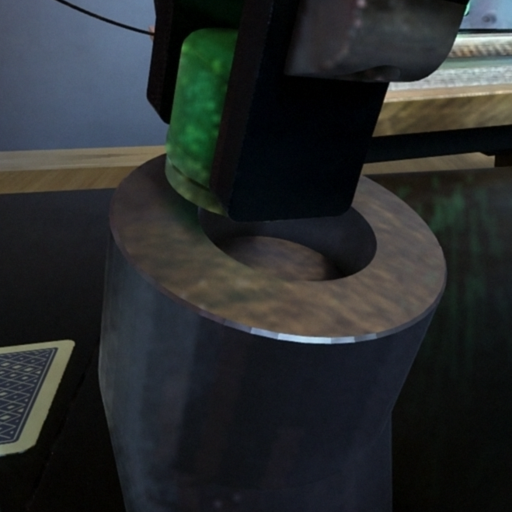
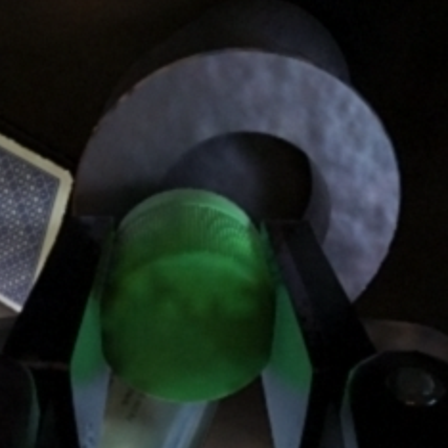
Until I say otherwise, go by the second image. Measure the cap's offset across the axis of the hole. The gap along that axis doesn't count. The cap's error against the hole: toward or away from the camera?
Away

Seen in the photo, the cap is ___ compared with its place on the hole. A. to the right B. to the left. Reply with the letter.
B

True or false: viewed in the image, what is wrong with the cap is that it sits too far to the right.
False

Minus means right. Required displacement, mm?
-10 mm

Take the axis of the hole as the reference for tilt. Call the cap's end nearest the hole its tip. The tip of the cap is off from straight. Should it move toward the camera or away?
toward

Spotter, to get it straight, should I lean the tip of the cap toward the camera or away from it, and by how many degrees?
Toward the camera, 2°

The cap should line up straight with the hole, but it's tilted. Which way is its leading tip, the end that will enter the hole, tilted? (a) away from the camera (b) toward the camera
a
